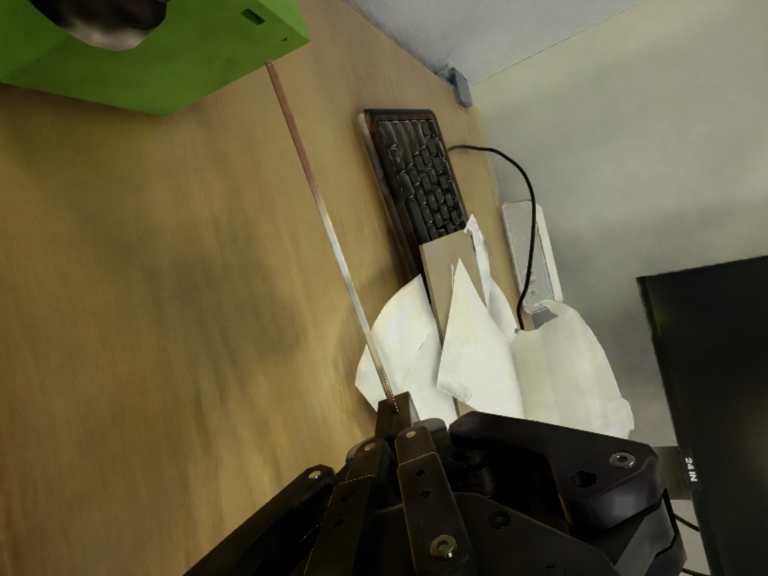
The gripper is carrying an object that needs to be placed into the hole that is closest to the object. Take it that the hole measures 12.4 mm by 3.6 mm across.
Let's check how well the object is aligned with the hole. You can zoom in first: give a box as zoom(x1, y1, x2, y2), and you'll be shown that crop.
zoom(130, 0, 370, 240)
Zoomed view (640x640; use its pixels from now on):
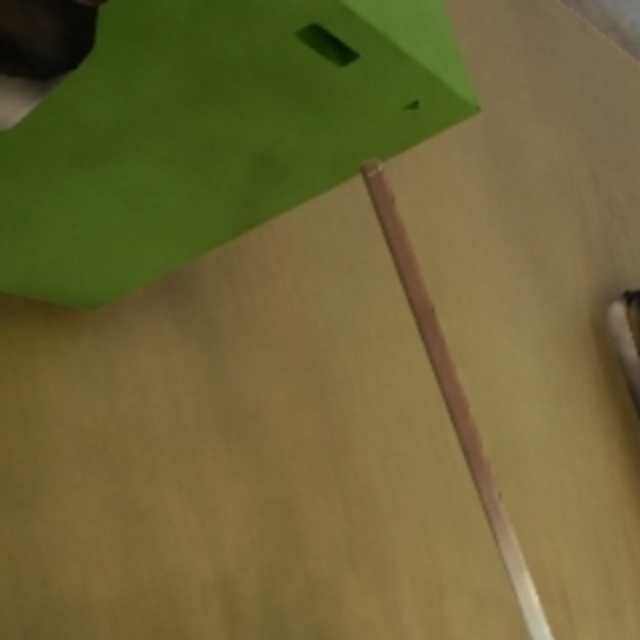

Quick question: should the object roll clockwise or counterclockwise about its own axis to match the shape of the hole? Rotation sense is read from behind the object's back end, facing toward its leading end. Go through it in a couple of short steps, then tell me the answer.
Across its leading end, its midline runs from [361, 173] to [382, 167]
Matched to the hole, that would run from [362, 175] to [381, 165]
So it's rolled about 22° clockwise
Answer: counterclockwise

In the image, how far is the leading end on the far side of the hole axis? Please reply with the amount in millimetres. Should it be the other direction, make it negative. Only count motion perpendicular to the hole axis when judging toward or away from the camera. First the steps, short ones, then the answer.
Leading end at [372, 170], hole at [328, 45]
Gap along the axis ≈ 14.9 mm
Pushed straight in, it lands at [331, 58]
Its miss has a component of 13.4 px away from the camera
Scale that way ≈ 4.06 px/mm
Offset = 13.4 / 4.06 = 3.3 mm
Answer: 3.3

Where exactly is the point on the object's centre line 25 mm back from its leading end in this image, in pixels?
[437, 351]

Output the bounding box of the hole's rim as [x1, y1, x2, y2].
[294, 23, 359, 67]

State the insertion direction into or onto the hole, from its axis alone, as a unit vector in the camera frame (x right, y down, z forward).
[-0.33, -0.93, -0.14]

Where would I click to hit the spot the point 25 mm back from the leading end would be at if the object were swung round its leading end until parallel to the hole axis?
[437, 351]
